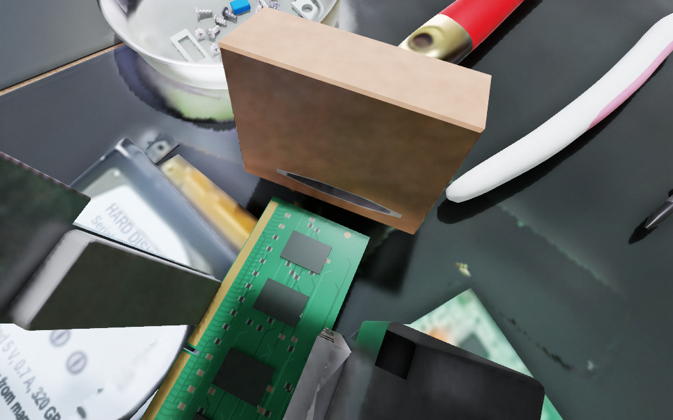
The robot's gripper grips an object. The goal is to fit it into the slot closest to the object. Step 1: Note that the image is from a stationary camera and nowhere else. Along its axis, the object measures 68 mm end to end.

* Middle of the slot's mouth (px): (337, 192)
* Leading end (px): (320, 216)
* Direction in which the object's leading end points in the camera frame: [0.41, -0.84, 0.37]
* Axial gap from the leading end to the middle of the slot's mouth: 6 mm
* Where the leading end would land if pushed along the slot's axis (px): (328, 200)
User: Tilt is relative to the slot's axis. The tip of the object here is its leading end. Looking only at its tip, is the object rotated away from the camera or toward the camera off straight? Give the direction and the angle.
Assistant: Toward the camera, 12°
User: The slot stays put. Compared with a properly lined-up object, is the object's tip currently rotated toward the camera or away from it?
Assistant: The tip is rotated 12° toward the camera.
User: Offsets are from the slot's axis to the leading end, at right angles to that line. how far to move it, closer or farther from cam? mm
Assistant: closer, 5 mm
